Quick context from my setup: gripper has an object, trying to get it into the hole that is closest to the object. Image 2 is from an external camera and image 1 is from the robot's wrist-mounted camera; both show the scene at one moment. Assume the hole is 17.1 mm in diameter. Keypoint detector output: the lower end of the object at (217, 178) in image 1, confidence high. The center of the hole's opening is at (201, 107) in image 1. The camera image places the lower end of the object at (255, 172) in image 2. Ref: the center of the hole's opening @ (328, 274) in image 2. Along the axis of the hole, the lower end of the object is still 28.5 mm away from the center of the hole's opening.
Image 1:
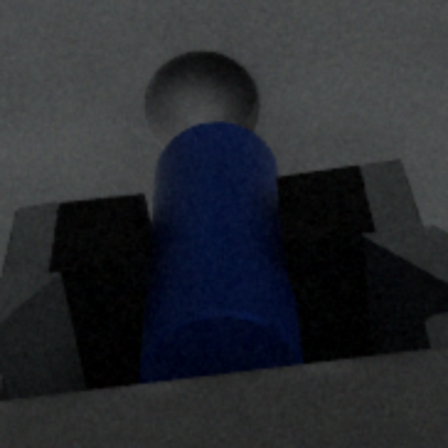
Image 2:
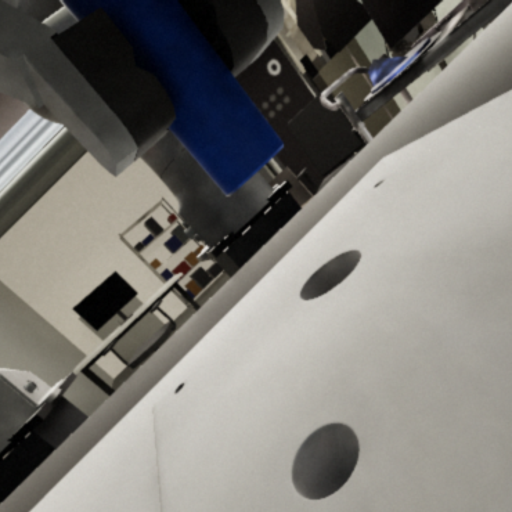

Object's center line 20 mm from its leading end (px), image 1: (219, 248)
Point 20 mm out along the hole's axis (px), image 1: (203, 154)
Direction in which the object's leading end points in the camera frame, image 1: [-0.03, -0.40, 0.91]
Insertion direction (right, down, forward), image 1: [-0.04, -0.37, 0.93]
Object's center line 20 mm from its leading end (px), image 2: (190, 90)
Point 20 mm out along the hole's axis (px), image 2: (275, 208)
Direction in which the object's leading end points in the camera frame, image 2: [0.65, 0.70, 0.29]
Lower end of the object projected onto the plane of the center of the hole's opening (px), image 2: (334, 269)
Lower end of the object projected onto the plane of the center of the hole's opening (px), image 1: (213, 108)
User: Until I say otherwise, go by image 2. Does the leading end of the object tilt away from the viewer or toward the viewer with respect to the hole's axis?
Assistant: Away
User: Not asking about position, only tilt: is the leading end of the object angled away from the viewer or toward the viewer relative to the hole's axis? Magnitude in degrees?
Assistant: 2° away
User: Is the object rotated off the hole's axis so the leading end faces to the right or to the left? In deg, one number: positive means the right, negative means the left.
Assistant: 0
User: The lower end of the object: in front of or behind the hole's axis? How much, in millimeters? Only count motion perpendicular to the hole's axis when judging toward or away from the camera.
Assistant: 0.3 mm behind
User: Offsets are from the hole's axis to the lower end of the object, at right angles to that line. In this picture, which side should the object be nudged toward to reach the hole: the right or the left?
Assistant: It should be nudged toward the left.
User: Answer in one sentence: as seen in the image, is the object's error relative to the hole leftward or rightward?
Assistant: Its error is rightward.
